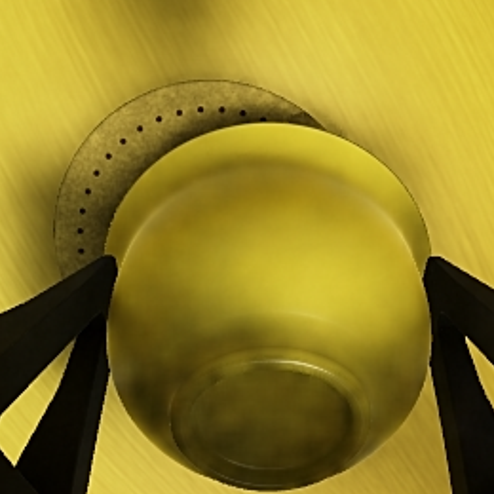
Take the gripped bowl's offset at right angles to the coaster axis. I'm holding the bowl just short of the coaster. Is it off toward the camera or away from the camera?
It's off away from the camera.

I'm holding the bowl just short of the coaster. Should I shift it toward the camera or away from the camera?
I should shift it toward the camera.

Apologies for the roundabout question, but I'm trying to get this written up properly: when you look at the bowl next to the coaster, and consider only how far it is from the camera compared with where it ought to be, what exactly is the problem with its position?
It's too far from the camera

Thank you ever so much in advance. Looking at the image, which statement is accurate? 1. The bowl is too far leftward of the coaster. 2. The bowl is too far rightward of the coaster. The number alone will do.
2

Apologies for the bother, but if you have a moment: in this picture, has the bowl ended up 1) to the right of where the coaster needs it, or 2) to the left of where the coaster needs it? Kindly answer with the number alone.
1

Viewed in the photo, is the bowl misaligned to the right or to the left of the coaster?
Right

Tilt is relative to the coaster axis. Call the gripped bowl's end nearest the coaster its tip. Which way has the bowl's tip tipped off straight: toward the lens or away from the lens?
Toward the lens, by 4.5°.

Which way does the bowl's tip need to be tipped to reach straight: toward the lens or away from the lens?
Away from the lens, by 4.5°.

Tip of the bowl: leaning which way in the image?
Right

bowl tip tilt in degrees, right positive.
9.1

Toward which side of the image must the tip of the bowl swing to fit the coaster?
Left
